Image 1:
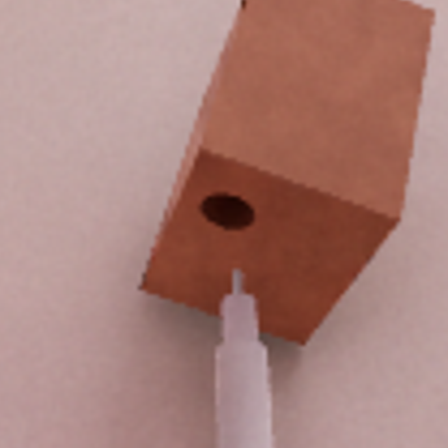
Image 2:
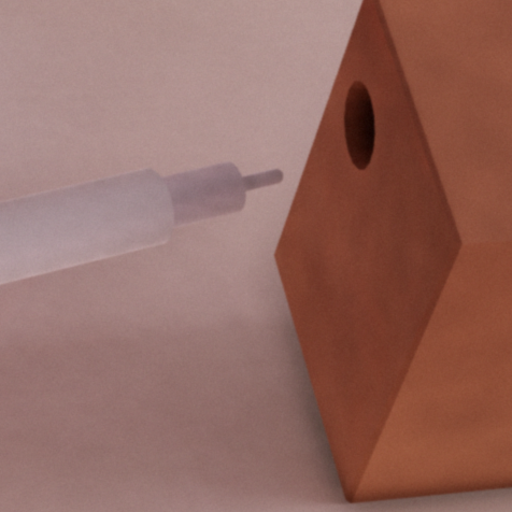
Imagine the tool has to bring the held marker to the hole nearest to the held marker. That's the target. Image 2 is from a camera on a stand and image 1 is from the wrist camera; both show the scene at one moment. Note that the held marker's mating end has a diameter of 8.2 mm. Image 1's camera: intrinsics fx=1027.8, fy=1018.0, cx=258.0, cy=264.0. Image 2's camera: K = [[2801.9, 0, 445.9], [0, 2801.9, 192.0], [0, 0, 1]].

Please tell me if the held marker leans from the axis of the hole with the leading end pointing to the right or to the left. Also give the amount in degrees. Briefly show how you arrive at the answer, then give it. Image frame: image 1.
Leading end at [236, 270]
20 mm back along its center line: [242, 374]
If it were straight, that would be at [209, 371]
The difference has a component of 32.0 px to the right
At about 6.27 px/mm, that's 32.0 / 6.27 = 5.1 mm
Its back end leans asin(5.1 / 20) = 15° that way, so its leading end points to the left
Answer: Left, 15°
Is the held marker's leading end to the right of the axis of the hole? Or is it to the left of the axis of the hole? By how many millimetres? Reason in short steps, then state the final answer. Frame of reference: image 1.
Leading end at [236, 270], hole at [227, 211]
Gap along the axis ≈ 9.5 mm
Pushed straight in, it lands at [248, 227]
Its miss has a component of 24.2 px to the right
Scale that way ≈ 5.74 px/mm
Offset = 24.2 / 5.74 = 4.2 mm
Answer: Right, 4.2 mm
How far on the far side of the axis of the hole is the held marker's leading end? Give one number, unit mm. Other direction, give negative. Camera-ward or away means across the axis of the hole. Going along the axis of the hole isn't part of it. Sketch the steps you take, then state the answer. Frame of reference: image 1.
Image 1: leading end at [236, 270], hole at [227, 211]
Image 2: leading end at [282, 174], hole at [359, 125]
Let g be the gap along the axis, d the offset away from image 1's camera, and s the offset to the right in image 1
s ≈ 4.2 mm
In image 1 it looks 9.2 mm out along the axis: 0.8 g + 0.59 d - 0.01 s = 9.2
In image 2 it looks 4.9 mm across the axis (down is positive): 0.72 d + 0.69 s = 4.9
Solving: g = 9.5 mm, d = 2.8 mm
Answer: 2.8
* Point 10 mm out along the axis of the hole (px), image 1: [214, 257]
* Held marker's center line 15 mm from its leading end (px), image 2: [161, 203]
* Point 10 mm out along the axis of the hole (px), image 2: [272, 129]
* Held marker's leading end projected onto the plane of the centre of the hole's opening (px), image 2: [364, 170]
